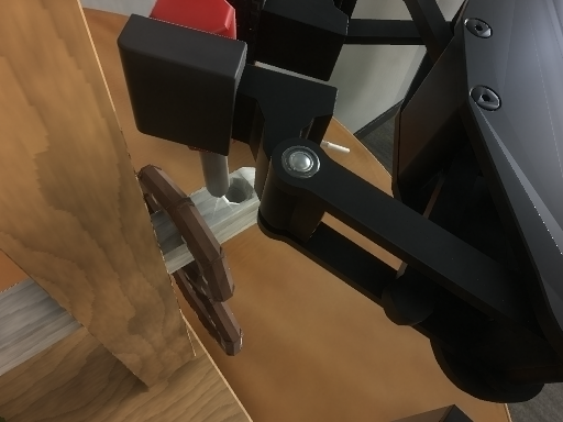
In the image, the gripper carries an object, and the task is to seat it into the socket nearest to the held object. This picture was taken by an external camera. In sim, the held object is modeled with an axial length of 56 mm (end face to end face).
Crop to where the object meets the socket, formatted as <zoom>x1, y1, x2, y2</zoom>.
<zoom>170, 130, 300, 260</zoom>
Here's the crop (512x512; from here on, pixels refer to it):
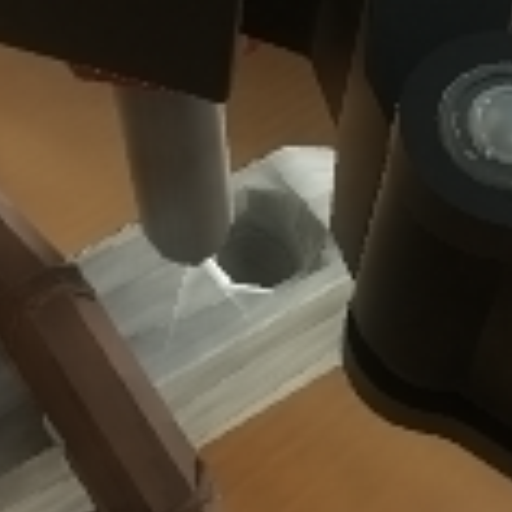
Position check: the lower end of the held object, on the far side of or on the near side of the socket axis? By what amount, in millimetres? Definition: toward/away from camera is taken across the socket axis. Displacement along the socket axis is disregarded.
Near side, 3 mm
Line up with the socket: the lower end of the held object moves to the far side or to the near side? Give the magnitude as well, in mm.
Far side, 3 mm
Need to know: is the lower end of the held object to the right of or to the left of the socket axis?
Left
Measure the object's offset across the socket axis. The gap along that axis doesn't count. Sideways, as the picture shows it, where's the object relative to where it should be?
Too far left
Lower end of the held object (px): (192, 252)
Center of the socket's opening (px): (259, 239)
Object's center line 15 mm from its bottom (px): (173, 128)
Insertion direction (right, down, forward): [-0.11, 0.54, 0.83]
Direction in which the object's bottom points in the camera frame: [-0.06, 0.49, 0.87]
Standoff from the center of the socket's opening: 3 mm
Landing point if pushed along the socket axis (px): (193, 276)
